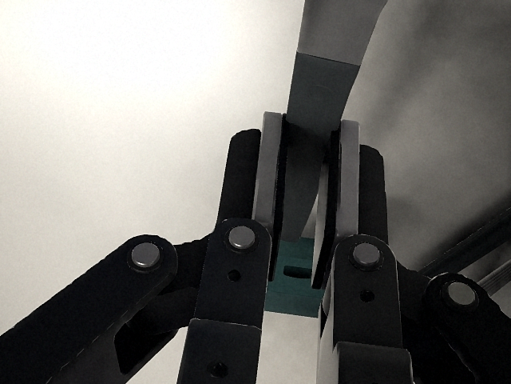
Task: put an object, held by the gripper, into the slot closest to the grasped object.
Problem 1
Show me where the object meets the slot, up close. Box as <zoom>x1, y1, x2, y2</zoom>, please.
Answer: <zoom>240, 210, 340, 310</zoom>
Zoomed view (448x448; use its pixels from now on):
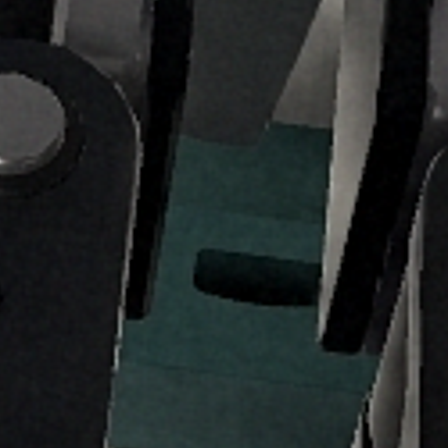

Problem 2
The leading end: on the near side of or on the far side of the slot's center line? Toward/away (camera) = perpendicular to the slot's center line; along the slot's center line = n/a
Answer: far side

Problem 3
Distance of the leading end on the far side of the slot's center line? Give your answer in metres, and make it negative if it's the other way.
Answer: 0.005

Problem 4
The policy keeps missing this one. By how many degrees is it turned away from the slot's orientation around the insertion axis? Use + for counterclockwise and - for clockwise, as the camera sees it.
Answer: -6°

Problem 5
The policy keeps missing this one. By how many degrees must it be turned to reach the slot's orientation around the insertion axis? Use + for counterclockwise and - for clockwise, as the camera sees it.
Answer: 6°
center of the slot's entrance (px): (260, 280)
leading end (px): (202, 125)
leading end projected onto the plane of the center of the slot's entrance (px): (185, 197)
